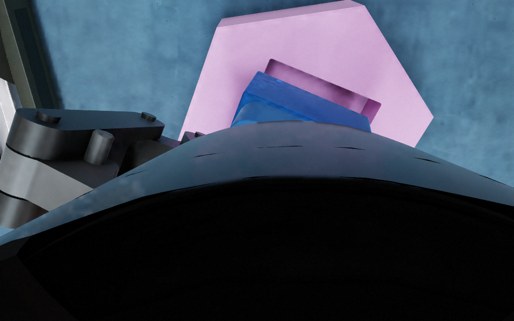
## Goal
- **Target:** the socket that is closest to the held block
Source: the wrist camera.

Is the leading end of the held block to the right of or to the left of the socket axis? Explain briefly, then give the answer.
Leading end at (290, 144), socket at (301, 134)
Gap along the axis ≈ 12.4 mm
Pushed straight in, it lands at (288, 135)
Its miss has a component of 12.9 px left
Scale that way ≈ 1.66 px/mm
Offset = 12.9 / 1.66 = 7.8 mm
So: left

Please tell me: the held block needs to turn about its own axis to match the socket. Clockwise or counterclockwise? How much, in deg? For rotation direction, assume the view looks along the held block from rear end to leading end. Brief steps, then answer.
Across its leading end, its midline runs from (237, 122) to (342, 166)
Matched to the socket, that would run from (238, 121) to (341, 166)
So it's rolled about 1° counterclockwise
So: clockwise, 1 degree

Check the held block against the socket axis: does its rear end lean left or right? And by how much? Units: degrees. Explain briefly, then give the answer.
Leading end at (290, 144)
10 mm back along its center line: (288, 151)
If it were straight, that would be at (291, 151)
The difference has a component of 3.1 px left
At about 1.81 px/mm, that's 3.1 / 1.81 = 1.7 mm
Its rear end leans asin(1.7 / 10) = 10° that way, so its leading end points right
So: left, 10 degrees

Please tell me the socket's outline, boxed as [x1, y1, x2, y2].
[226, 57, 382, 199]

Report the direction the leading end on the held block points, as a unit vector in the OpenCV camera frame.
[0.17, -0.45, 0.88]
